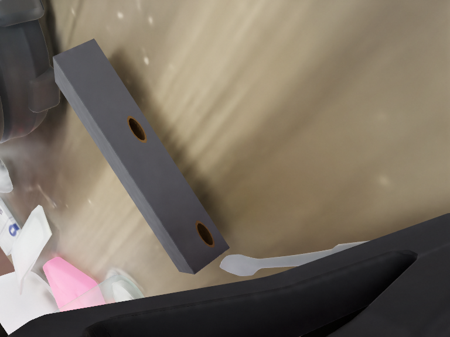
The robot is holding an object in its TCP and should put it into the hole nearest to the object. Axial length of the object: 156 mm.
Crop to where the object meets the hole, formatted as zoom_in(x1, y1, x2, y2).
zoom_in(140, 177, 300, 337)
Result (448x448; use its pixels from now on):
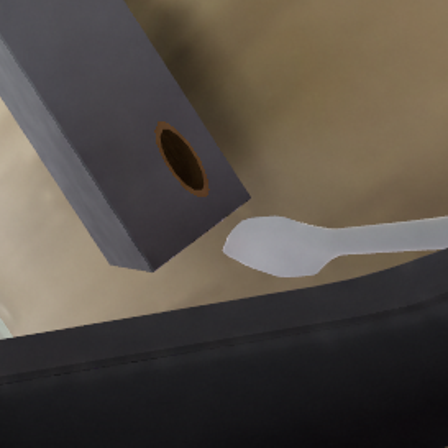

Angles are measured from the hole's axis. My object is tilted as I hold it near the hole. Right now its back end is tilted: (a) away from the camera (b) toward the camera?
a

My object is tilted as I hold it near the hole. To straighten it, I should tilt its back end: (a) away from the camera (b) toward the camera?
b
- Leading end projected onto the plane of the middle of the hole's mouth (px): [166, 246]
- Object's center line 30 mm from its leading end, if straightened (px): [333, 262]

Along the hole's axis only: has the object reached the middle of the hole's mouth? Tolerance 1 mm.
No
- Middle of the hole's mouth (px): [181, 159]

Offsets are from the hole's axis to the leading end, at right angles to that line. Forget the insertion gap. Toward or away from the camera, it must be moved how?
Away from the camera

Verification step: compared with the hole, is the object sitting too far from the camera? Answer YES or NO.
NO
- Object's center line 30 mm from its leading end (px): [396, 235]
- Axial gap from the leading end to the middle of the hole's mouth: 22.9 mm

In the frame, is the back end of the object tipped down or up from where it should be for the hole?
up

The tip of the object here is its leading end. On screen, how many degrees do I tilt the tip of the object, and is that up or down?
4°, up
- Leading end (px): [224, 251]
